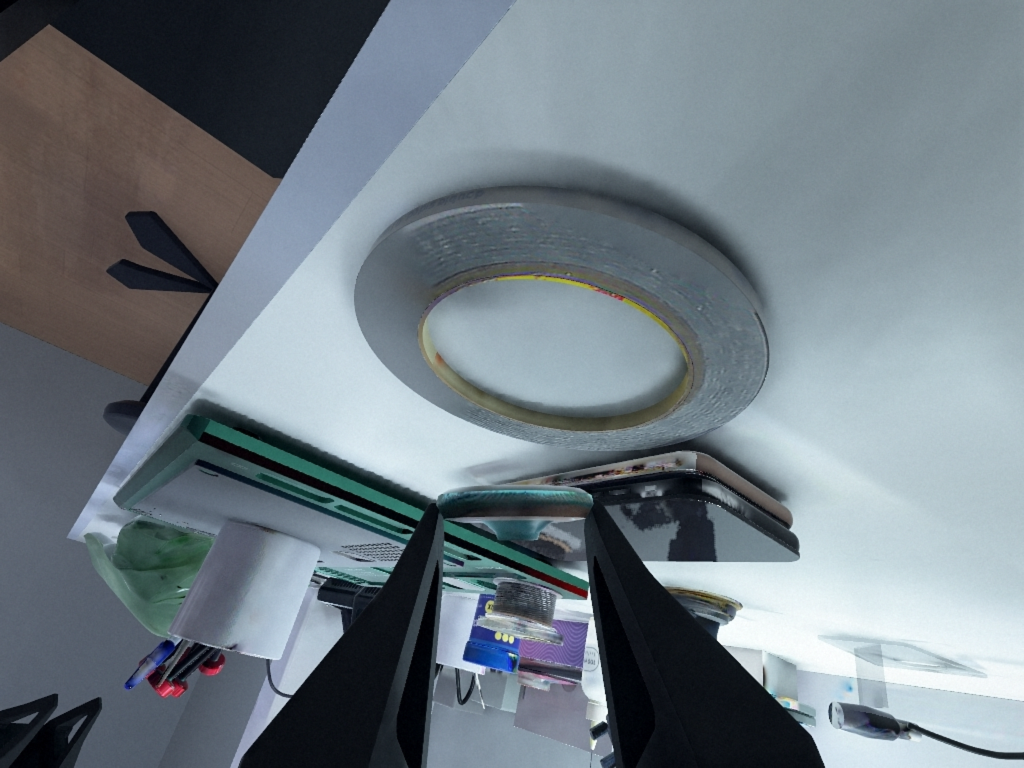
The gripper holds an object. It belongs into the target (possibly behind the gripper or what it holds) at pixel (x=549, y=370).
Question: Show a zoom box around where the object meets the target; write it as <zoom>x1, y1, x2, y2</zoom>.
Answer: <zoom>320, 200, 790, 670</zoom>
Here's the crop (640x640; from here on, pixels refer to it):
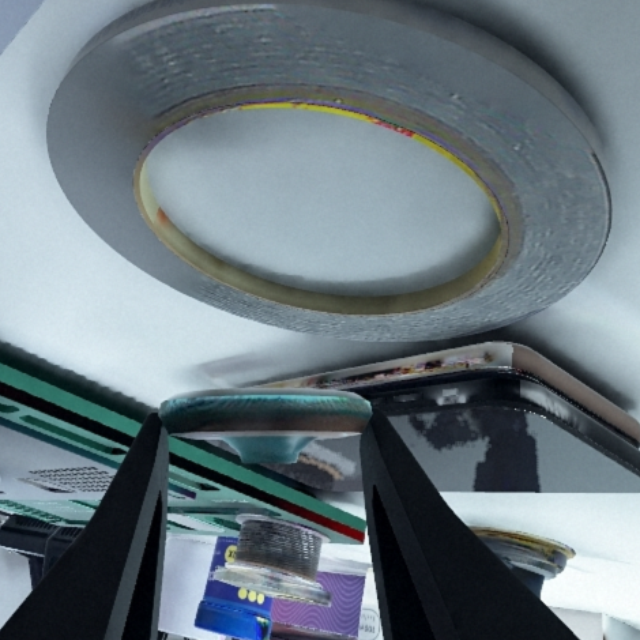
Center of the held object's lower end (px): (265,394)
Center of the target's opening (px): (312,231)
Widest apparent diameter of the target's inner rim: 367 px
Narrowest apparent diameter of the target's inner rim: 197 px
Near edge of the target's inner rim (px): (340,113)
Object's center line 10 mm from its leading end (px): (265,443)
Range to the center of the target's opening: 15.6 cm
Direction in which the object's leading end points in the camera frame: [-0.01, -0.96, 0.28]
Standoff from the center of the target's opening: 35.2 mm
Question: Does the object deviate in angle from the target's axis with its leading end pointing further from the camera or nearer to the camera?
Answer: Nearer
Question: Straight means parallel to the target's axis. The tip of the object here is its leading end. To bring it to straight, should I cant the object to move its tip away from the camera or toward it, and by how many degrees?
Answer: Tip away from the camera, 13°
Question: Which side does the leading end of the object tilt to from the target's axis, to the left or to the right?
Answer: Left
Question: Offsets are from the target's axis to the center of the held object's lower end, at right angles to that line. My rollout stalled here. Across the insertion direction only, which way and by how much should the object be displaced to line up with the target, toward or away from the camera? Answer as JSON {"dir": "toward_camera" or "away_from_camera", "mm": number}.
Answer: {"dir": "toward_camera", "mm": 9.6}
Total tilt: 19°
